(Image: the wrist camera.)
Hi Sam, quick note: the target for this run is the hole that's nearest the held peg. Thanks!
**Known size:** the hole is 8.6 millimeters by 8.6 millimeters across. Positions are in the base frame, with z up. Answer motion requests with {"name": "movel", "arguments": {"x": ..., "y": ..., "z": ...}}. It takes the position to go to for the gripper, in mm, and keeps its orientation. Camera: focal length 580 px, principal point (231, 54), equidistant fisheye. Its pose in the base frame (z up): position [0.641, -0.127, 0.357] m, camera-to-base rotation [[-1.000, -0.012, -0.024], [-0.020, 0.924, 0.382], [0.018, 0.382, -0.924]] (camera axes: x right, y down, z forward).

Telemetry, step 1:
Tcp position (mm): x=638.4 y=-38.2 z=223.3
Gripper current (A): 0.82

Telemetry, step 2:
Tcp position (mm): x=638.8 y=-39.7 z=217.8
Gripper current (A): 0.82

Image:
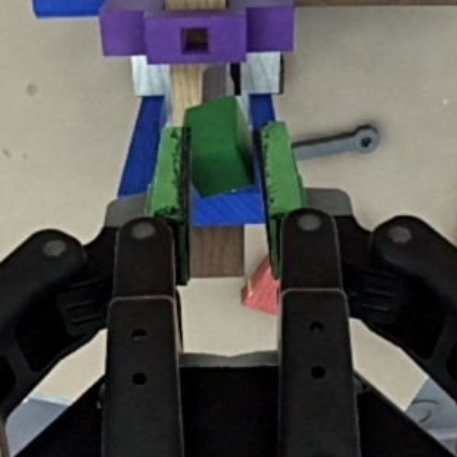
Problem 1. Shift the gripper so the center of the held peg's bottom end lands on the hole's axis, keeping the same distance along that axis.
{"name": "movel", "arguments": {"x": 647.0, "y": -43.9, "z": 217.8}}
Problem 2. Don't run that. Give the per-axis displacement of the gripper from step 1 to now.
x=0.4 y=-1.5 z=-5.5
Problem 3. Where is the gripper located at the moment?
x=638.8 y=-39.7 z=217.8
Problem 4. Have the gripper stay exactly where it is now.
{"name": "movel", "arguments": {"x": 638.8, "y": -39.7, "z": 217.8}}
